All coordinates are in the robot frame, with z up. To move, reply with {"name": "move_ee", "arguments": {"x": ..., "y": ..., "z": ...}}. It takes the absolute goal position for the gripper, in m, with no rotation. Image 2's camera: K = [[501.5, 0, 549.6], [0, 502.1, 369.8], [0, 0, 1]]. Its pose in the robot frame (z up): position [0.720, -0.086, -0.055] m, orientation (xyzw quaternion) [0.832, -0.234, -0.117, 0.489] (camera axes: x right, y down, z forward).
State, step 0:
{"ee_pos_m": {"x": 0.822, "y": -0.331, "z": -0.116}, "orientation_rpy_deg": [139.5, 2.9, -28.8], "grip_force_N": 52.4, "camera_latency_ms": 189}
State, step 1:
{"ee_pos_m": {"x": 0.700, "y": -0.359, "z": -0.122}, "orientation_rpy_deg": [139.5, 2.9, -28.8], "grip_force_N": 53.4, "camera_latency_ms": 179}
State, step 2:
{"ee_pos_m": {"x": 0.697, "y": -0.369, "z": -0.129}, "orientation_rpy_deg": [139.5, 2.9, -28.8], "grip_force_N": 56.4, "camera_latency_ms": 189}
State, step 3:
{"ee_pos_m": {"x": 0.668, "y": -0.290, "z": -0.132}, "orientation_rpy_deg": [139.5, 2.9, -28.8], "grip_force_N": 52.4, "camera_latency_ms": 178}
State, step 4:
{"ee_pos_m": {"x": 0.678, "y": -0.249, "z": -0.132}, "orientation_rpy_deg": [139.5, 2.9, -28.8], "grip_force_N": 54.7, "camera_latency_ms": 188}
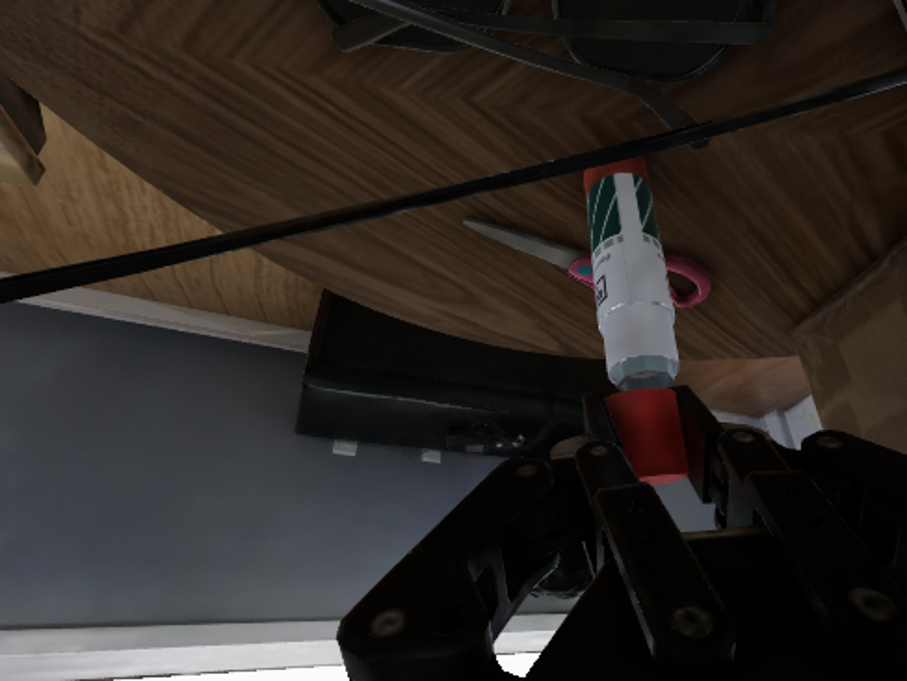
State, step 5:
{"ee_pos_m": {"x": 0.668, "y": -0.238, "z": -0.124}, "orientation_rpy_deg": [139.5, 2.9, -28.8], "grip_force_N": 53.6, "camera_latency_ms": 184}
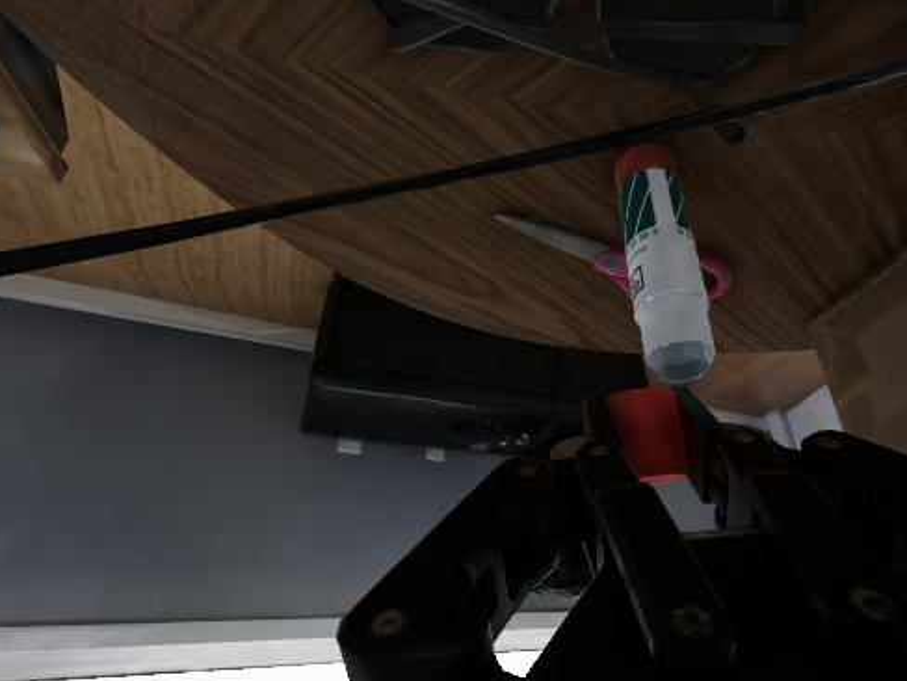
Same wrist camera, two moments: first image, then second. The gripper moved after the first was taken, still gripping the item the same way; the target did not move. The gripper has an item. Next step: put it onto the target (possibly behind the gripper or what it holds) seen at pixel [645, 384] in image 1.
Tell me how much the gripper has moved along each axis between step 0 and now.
{"x": -0.154, "y": 0.093, "z": -0.008}

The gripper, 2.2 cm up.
{"name": "move_ee", "arguments": {"x": 0.668, "y": -0.238, "z": -0.102}}
